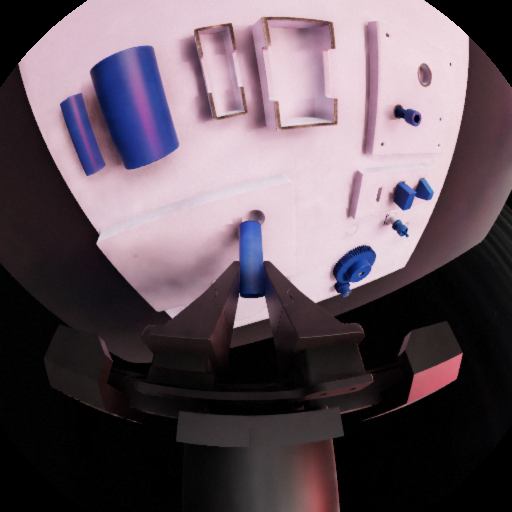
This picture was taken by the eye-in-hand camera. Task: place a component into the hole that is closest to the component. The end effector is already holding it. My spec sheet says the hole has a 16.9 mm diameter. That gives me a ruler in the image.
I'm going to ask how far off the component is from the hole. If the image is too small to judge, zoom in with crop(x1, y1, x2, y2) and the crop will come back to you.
crop(210, 160, 340, 290)
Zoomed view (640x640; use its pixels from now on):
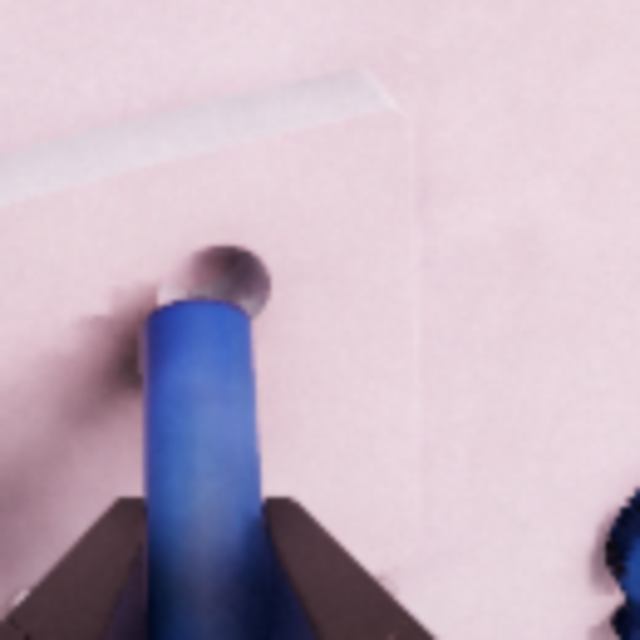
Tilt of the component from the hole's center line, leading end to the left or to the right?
right
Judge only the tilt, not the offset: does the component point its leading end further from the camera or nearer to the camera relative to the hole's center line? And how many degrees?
nearer, 18°
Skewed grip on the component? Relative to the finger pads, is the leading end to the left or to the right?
left
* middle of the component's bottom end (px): (197, 323)
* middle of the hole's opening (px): (215, 294)
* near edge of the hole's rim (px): (198, 250)
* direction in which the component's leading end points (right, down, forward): [-0.04, -0.93, 0.37]
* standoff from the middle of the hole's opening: 5.8 mm
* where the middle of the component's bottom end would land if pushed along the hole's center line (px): (187, 299)
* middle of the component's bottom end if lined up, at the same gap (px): (225, 318)
